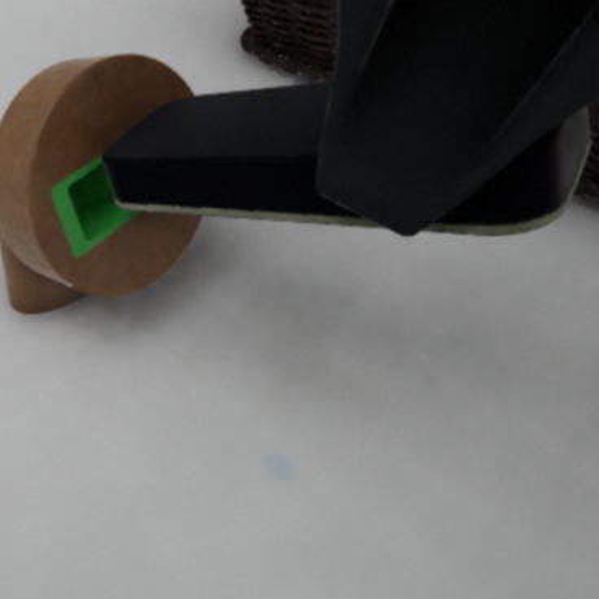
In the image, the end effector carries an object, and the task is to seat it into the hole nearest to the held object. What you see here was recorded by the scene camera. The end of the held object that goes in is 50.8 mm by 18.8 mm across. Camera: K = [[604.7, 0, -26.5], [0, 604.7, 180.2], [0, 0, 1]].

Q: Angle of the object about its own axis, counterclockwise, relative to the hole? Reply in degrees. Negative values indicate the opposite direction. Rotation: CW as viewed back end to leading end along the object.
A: -0.9
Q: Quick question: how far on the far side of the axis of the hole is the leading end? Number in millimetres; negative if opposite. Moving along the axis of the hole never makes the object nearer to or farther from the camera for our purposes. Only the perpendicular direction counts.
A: -9
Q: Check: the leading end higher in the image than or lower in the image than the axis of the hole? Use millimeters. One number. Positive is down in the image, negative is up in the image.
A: -10
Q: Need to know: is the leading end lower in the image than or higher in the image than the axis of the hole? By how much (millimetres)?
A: 10 mm higher
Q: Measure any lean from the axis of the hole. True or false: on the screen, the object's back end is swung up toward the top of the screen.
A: True
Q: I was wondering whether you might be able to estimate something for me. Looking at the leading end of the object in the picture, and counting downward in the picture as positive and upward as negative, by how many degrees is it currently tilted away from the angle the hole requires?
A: +6.0°
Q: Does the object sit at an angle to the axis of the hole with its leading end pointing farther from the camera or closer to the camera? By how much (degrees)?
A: 6.9° closer
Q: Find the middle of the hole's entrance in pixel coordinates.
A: (129, 178)
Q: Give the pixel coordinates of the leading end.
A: (137, 150)
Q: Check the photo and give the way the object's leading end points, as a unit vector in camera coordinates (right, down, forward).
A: [-0.60, -0.02, 0.80]
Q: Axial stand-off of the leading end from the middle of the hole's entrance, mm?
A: 11 mm
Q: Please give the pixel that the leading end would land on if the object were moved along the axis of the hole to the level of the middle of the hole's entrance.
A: (116, 148)
